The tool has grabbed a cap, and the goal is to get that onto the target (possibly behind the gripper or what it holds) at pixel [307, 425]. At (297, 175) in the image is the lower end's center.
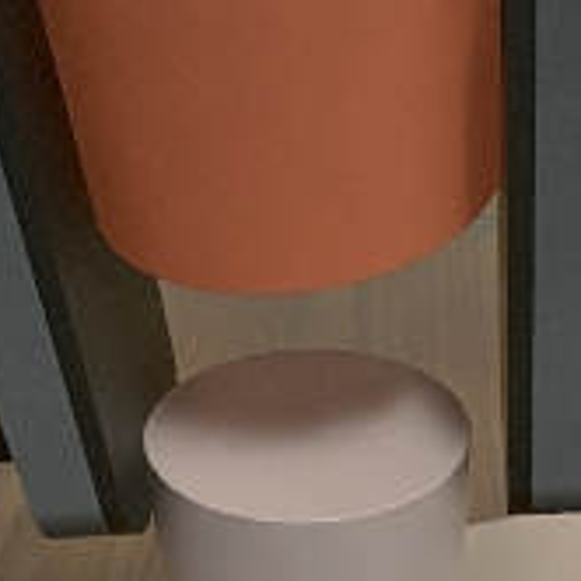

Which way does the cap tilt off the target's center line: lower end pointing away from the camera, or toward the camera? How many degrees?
8 degrees away
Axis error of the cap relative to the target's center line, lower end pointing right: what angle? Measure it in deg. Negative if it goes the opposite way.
5
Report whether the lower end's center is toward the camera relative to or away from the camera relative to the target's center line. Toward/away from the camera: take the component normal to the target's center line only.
Away
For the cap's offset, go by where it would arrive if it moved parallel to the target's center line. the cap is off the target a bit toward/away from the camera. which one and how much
away, 3.1 mm
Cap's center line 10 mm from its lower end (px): (276, 24)
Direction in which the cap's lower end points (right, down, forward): [0.10, 0.65, 0.75]
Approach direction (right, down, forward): [0.02, 0.76, 0.65]
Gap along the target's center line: 17.2 mm
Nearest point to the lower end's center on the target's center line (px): (299, 194)
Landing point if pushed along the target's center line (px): (305, 403)
